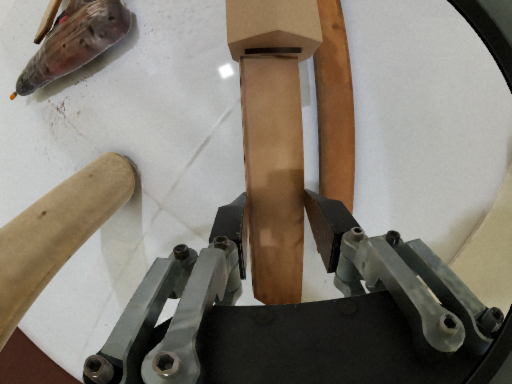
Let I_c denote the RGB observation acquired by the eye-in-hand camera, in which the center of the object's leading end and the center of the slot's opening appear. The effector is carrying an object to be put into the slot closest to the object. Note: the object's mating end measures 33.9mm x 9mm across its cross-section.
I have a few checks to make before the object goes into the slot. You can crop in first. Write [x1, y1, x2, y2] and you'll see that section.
[130, 10, 390, 270]
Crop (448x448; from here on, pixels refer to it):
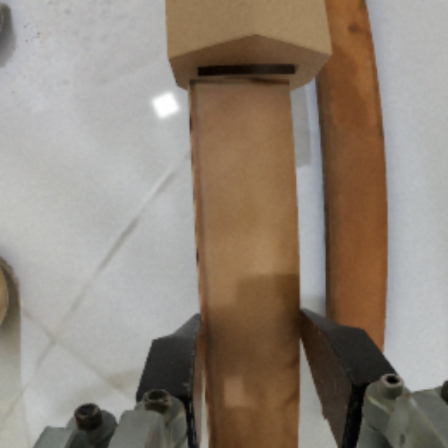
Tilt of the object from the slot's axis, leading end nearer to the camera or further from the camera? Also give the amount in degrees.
3° further
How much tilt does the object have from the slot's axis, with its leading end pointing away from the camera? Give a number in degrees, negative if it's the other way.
+3
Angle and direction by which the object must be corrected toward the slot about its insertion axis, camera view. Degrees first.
9° counterclockwise
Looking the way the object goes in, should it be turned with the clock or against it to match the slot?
Against it
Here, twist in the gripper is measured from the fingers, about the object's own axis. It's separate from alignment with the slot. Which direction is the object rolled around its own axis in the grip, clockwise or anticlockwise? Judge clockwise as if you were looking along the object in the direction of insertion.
clockwise
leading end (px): [238, 81]
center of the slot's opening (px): [247, 69]
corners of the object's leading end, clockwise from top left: [190, 75], [289, 78], [281, 87], [187, 85]
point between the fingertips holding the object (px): [250, 317]
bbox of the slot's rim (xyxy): [196, 64, 300, 76]
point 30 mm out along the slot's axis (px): [254, 150]
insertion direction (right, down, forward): [-0.06, -0.96, -0.26]
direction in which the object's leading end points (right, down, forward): [-0.05, -0.98, -0.21]
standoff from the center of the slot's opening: 4.6 mm
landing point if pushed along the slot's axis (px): [237, 69]
